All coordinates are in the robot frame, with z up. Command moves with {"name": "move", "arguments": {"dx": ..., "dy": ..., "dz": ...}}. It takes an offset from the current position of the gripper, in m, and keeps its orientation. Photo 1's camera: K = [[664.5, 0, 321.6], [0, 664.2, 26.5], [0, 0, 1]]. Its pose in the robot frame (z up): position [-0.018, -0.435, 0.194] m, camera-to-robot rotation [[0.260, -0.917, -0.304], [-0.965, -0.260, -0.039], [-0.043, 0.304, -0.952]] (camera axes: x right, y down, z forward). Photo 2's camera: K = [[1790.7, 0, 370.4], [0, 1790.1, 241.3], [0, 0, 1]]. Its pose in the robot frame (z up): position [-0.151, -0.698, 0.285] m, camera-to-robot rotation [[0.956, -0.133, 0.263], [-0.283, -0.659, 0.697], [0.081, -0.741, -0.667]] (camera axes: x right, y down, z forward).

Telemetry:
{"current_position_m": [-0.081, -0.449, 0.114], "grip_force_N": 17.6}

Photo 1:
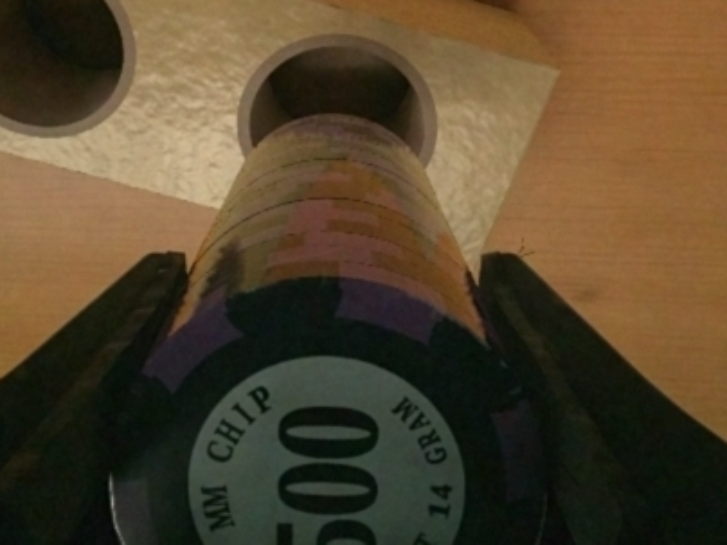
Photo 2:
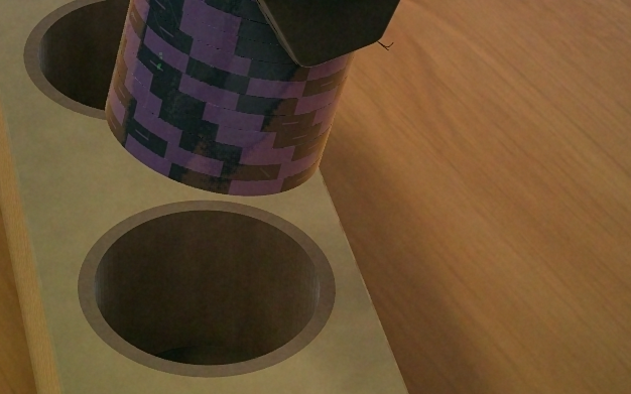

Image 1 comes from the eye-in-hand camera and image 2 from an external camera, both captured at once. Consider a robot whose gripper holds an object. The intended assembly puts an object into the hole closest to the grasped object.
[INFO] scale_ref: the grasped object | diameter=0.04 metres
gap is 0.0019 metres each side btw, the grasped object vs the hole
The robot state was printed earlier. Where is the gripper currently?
[-0.081, -0.449, 0.114]
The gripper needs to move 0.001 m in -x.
{"name": "move", "arguments": {"dx": -0.001, "dy": 0.000, "dz": 0.000}}
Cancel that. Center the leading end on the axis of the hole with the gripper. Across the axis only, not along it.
{"name": "move", "arguments": {"dx": -0.001, "dy": 0.000, "dz": 0.000}}
